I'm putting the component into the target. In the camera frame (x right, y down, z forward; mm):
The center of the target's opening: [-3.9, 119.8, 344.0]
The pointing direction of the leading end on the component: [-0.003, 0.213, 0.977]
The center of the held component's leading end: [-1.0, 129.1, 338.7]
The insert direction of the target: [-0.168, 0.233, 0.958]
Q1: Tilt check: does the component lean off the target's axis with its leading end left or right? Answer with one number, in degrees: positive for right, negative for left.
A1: 9

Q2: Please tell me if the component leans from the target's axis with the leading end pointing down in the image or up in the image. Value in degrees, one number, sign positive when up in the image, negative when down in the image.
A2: 1

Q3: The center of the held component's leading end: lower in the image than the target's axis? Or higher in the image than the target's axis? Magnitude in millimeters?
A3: lower, 10 mm
